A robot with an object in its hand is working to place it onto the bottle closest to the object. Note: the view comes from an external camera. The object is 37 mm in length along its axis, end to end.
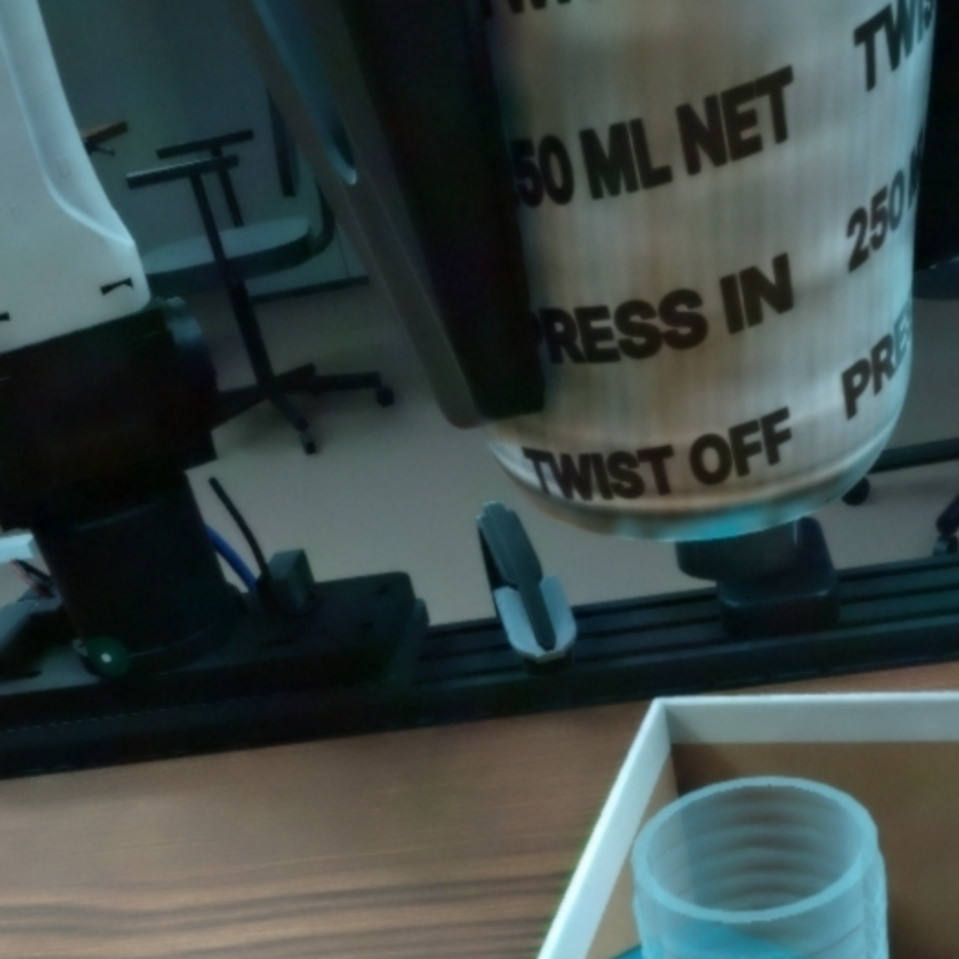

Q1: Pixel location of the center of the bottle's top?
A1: [752, 843]
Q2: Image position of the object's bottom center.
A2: [693, 437]
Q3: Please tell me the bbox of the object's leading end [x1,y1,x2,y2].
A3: [499, 345, 889, 548]
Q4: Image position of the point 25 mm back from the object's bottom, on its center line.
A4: [678, 71]
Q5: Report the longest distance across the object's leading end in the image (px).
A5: 392 px
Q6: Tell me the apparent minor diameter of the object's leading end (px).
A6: 201 px
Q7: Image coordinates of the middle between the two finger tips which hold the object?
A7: [709, 312]
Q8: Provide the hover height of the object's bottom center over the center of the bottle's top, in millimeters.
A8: 37.9 mm
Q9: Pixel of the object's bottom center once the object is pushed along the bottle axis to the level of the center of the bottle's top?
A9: [738, 828]
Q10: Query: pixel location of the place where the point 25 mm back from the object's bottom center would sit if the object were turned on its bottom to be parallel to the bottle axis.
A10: [649, 60]
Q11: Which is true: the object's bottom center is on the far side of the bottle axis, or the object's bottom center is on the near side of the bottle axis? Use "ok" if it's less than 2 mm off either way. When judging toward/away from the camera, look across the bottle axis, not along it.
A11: far side
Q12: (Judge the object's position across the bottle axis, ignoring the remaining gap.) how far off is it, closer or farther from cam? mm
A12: farther, 2.9 mm
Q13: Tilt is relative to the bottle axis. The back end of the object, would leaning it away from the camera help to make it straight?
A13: Yes
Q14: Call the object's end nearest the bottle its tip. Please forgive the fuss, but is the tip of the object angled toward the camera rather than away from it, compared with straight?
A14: No
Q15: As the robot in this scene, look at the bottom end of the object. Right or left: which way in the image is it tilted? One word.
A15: left
